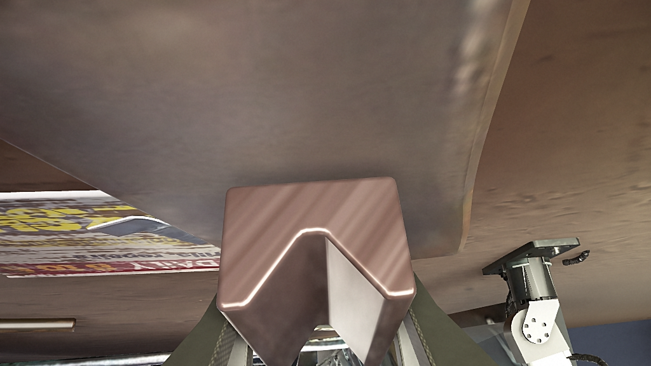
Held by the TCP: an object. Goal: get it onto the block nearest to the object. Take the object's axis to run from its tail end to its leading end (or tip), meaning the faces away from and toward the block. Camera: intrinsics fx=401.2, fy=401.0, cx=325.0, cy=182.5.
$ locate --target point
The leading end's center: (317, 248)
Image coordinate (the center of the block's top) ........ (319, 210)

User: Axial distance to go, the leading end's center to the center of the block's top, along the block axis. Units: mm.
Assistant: 13.0 mm
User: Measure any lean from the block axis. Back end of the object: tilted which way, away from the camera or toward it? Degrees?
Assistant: Toward the camera, 10°
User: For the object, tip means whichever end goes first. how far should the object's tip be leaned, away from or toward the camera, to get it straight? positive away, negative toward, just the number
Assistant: -10°
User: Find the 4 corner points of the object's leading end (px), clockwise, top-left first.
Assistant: (226, 185), (394, 174), (371, 285), (271, 292)
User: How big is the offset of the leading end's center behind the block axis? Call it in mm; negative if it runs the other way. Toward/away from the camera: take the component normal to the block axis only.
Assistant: 8.8
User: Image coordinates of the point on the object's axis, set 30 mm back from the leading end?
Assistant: (321, 323)
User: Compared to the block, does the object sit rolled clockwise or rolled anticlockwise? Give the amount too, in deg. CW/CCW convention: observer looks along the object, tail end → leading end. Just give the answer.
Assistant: clockwise, 12°
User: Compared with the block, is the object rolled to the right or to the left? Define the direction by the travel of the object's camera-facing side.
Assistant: right
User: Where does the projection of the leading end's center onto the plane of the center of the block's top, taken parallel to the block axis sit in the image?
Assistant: (315, 218)
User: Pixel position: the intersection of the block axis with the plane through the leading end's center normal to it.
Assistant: (321, 242)
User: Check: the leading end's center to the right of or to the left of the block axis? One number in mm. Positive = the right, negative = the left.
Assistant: -1.6
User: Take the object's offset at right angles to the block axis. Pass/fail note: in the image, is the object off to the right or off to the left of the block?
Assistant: Off to the left
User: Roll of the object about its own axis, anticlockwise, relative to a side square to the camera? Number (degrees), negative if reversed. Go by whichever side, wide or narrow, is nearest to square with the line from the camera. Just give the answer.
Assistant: 1
